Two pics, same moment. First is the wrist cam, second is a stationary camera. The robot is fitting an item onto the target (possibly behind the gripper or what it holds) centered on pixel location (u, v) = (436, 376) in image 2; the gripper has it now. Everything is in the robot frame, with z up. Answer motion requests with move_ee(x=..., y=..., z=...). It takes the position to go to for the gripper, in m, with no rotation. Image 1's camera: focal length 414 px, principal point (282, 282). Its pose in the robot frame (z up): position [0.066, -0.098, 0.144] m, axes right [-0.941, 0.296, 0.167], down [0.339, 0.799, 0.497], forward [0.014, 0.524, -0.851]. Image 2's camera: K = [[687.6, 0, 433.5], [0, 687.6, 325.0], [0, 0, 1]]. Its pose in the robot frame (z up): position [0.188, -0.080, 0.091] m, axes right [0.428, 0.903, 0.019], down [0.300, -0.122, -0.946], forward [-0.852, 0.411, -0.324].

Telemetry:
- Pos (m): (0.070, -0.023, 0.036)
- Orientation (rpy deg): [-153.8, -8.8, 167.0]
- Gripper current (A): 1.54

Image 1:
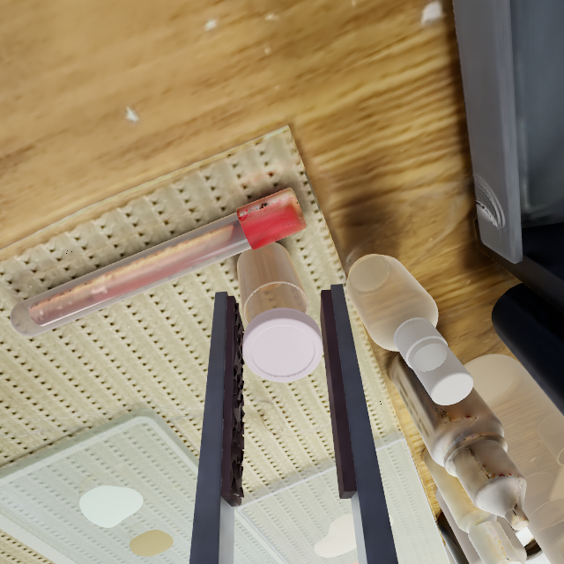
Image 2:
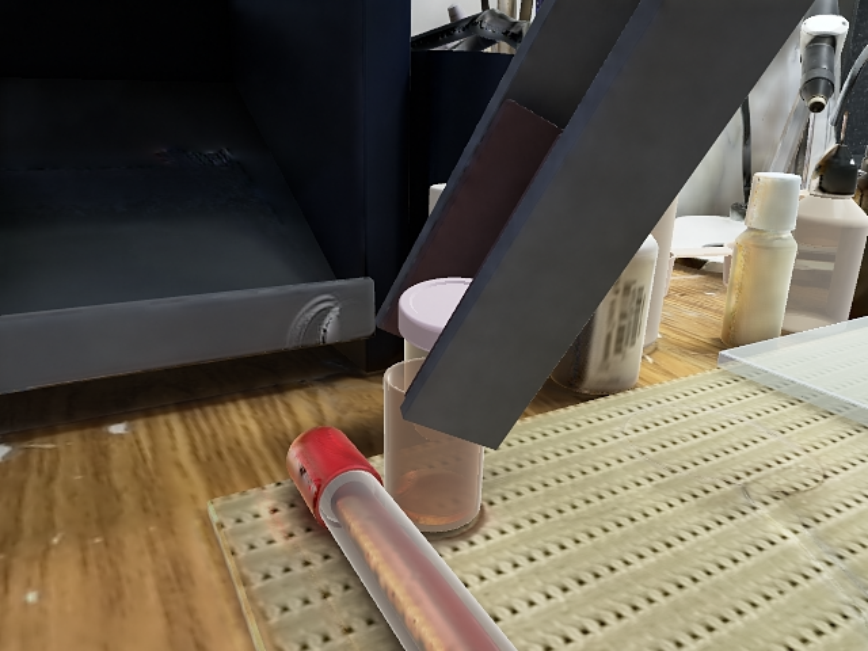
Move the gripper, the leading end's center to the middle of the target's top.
move_ee(x=0.069, y=-0.027, z=0.026)
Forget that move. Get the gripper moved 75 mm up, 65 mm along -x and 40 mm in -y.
move_ee(x=0.005, y=-0.063, z=0.111)
